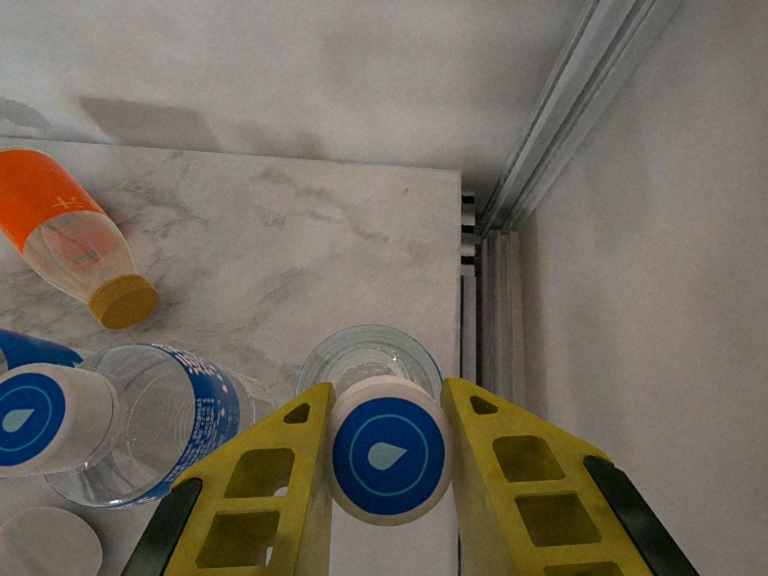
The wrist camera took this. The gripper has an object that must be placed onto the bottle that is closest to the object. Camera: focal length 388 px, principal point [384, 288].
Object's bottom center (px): [385, 436]
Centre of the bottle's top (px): [366, 387]
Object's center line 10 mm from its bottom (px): [387, 447]
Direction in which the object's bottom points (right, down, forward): [-0.05, 0.13, 0.99]

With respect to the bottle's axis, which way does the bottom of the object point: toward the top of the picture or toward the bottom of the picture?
Up

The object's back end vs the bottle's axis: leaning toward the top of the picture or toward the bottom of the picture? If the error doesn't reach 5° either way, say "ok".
Down

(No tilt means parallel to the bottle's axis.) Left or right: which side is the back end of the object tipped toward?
Right

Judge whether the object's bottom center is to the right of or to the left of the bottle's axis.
Right

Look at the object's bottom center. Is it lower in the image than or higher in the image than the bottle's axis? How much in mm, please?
13.1 mm lower
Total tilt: 12°
